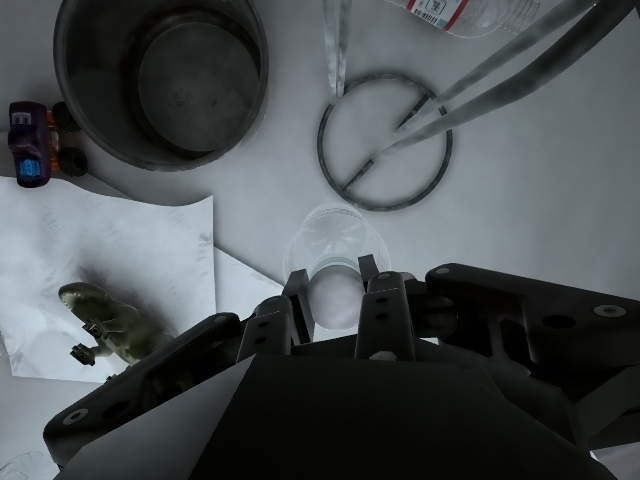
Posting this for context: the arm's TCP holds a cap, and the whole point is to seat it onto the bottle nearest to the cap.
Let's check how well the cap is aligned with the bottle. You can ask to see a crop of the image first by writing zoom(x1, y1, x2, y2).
zoom(260, 210, 380, 330)
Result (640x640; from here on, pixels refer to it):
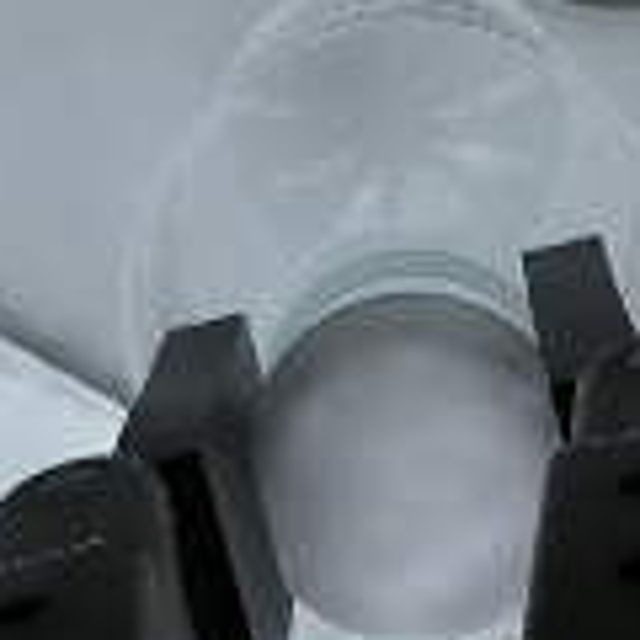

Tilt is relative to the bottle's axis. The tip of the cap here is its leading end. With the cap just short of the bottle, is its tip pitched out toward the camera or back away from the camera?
Out toward the camera

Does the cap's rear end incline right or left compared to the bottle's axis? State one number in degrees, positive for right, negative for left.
-1

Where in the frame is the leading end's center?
(413, 444)

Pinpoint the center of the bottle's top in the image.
(413, 404)

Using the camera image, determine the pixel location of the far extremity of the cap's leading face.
(424, 589)

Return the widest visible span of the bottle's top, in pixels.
314 px

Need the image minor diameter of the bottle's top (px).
296 px

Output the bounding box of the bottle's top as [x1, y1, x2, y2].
[257, 251, 569, 552]

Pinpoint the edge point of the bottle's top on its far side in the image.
(424, 553)

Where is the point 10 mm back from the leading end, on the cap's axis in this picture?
(415, 495)

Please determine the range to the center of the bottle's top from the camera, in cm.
17.4 cm

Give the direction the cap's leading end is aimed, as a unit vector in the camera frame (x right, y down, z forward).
[0.03, -0.27, 0.96]

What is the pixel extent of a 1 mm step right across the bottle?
11.0

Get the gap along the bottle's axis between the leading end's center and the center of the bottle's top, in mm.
10.5 mm

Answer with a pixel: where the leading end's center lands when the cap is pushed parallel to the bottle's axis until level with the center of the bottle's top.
(410, 408)
